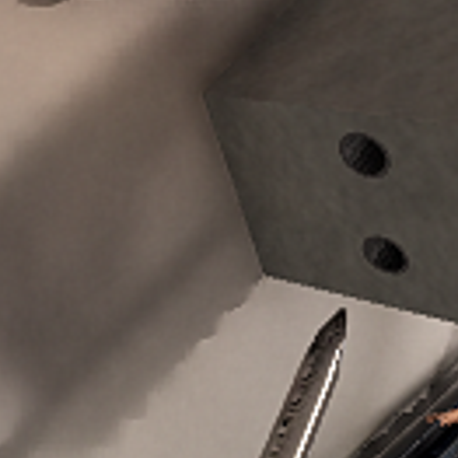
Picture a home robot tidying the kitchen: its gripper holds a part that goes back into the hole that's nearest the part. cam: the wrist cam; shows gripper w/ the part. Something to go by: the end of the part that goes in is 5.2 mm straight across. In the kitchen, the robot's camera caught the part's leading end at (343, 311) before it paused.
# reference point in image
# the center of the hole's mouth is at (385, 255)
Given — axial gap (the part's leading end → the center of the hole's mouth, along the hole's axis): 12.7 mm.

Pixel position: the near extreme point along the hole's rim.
(392, 244)
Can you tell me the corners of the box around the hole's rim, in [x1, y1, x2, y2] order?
[366, 239, 404, 271]
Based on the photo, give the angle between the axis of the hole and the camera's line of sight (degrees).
52
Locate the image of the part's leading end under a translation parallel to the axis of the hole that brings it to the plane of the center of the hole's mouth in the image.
(383, 250)
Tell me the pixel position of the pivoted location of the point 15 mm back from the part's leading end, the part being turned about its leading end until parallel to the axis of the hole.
(290, 394)
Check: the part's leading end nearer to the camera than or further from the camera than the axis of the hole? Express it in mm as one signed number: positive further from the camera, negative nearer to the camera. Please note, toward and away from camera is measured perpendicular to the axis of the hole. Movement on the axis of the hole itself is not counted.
-0.7
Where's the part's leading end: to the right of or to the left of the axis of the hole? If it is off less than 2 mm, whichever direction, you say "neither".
neither
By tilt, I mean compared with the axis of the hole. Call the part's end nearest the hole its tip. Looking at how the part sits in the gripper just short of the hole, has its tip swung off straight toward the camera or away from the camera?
Its tip has swung 11° away from the camera.
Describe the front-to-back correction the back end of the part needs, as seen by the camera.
Leaning away from the camera
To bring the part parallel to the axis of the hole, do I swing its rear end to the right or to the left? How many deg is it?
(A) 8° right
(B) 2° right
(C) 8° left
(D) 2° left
C
